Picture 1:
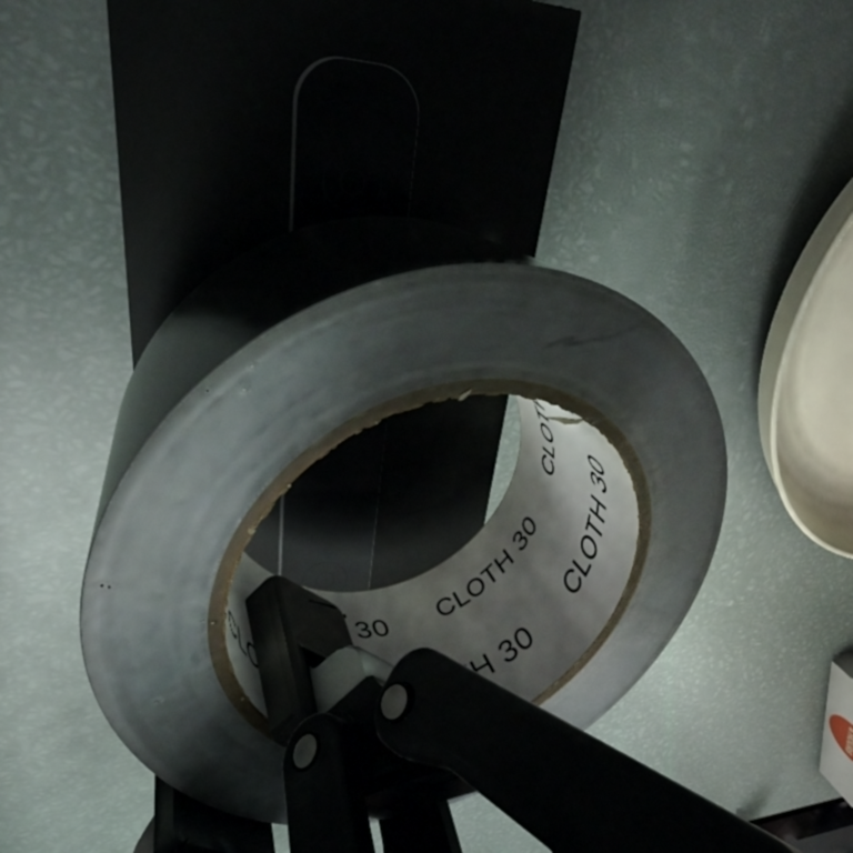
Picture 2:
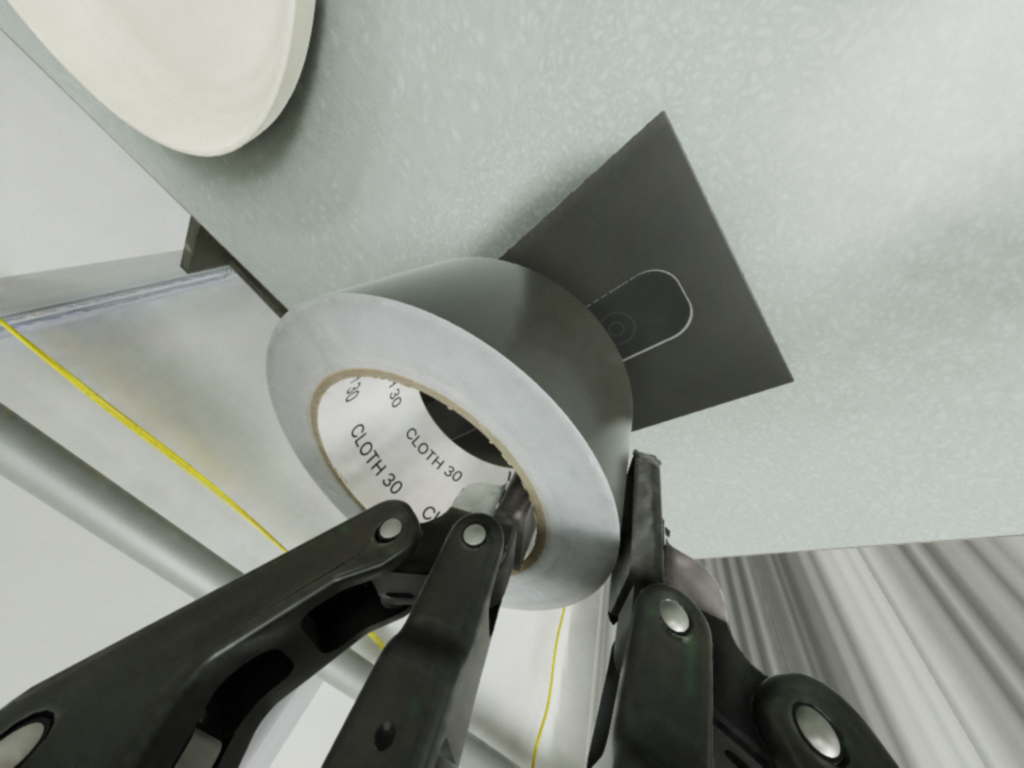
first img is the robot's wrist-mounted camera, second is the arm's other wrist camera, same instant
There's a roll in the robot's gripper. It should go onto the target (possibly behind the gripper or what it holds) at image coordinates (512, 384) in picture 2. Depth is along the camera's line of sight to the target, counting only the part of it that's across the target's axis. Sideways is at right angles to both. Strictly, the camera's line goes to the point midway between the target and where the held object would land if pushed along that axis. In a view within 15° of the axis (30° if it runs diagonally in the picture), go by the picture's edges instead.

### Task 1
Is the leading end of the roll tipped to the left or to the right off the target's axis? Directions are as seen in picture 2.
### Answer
Right
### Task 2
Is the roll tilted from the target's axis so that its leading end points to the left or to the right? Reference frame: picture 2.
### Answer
Right
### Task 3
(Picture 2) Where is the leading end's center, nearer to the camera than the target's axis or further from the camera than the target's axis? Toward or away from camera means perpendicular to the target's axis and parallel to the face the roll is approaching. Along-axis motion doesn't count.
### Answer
Nearer
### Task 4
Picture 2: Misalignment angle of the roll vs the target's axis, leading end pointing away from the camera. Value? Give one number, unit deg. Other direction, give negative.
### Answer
1
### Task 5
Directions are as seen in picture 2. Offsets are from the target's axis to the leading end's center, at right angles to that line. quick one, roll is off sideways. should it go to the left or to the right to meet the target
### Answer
to the right
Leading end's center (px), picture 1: [378, 464]
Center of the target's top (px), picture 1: [336, 408]
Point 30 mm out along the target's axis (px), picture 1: [354, 461]
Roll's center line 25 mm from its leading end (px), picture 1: [409, 519]
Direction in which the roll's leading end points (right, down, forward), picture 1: [-0.33, -0.42, 0.85]
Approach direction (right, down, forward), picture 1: [-0.26, -0.43, 0.86]
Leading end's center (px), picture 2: [489, 400]
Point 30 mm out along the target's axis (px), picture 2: [489, 421]
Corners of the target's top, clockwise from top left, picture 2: [356, 386], [664, 105], [798, 382], [456, 487]
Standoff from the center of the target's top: 24.9 mm
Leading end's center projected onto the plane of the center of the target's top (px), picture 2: [509, 371]
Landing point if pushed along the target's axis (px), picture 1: [360, 420]
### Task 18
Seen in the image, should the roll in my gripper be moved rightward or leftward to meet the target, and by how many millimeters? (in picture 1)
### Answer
Leftward, 5.0 mm
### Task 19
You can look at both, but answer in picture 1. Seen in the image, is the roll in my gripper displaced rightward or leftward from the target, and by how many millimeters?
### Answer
Rightward, 5.0 mm
